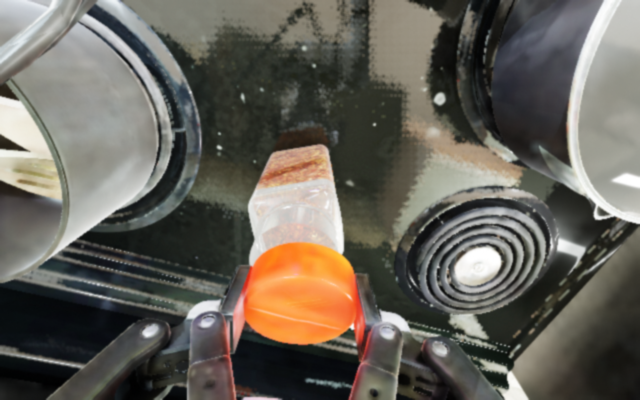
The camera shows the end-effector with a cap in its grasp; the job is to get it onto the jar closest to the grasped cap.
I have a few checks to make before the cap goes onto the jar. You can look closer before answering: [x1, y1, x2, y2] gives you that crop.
[180, 160, 380, 360]
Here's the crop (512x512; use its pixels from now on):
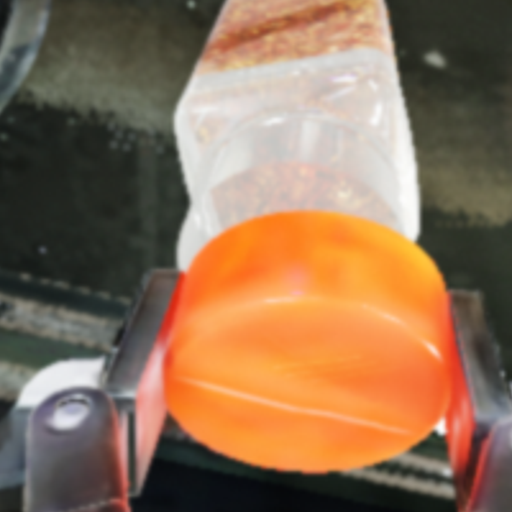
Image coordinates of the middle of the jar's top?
(293, 262)
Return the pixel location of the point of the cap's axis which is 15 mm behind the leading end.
(309, 365)
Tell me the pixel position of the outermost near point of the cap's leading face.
(322, 208)
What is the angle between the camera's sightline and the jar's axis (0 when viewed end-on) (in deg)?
37
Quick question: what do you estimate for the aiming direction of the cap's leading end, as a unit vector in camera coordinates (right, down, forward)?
[0.01, -0.58, 0.82]
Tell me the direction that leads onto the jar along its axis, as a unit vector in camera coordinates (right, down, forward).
[-0.02, -0.42, 0.91]
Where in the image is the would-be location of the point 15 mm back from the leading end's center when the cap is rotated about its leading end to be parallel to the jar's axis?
(311, 356)
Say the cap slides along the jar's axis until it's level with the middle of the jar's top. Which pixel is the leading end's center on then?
(315, 280)
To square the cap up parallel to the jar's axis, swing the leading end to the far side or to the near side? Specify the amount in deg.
11° to the far side
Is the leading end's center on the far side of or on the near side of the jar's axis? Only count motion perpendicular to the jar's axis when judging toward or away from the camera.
far side
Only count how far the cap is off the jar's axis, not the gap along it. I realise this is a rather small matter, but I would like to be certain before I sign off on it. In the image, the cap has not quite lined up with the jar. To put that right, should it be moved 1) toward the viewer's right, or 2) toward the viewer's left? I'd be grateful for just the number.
2
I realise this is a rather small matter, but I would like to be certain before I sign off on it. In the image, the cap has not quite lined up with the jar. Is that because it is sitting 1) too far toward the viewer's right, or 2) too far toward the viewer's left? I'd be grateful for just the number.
1
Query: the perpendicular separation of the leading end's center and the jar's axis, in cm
0.67
